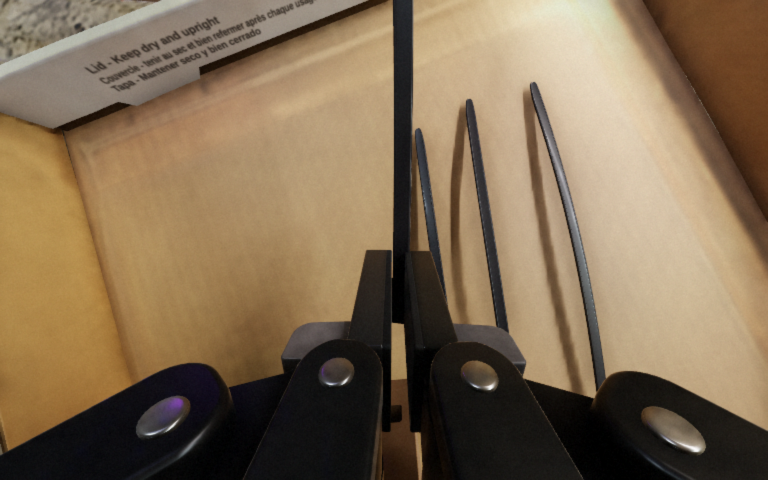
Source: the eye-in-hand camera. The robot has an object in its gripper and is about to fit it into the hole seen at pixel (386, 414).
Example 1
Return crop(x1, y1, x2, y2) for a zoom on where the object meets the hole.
crop(300, 220, 560, 480)
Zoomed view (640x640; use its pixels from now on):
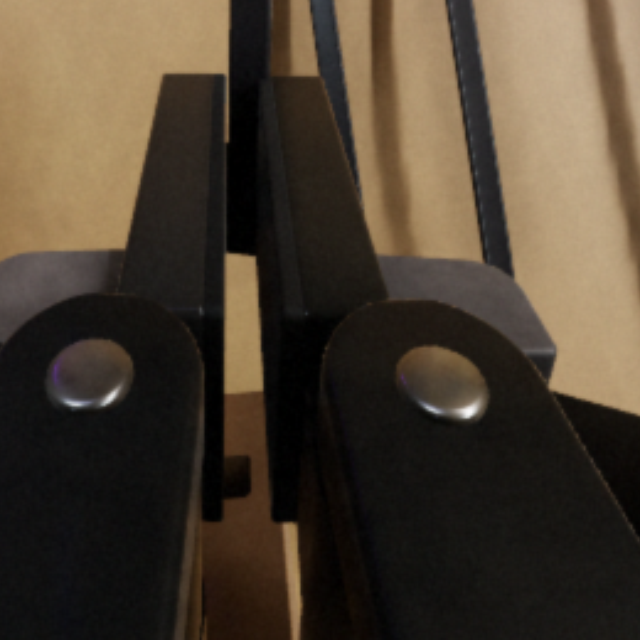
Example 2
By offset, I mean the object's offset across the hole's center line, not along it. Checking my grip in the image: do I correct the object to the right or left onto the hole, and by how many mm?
Left, 7 mm
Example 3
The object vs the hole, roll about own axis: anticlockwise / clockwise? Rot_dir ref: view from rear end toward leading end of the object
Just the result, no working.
Clockwise
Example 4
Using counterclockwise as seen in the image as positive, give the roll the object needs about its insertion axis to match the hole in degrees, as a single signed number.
12
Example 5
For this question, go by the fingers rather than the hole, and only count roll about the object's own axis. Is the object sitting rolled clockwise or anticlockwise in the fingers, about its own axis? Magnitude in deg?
12° clockwise
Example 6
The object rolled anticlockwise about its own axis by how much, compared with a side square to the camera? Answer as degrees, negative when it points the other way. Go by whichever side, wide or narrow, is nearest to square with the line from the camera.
-11
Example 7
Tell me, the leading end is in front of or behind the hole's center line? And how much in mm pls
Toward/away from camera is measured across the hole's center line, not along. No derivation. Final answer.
0 mm
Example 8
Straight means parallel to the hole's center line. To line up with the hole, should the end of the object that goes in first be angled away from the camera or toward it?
toward
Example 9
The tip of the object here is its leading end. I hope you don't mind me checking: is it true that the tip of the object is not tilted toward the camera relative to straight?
Yes
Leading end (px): (244, 246)
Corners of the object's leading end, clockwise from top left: (219, 232), (277, 238), (271, 262), (209, 255)
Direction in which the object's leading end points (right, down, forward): [0.03, 0.97, 0.26]
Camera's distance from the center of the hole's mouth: 9.8 cm
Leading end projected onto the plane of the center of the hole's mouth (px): (271, 468)
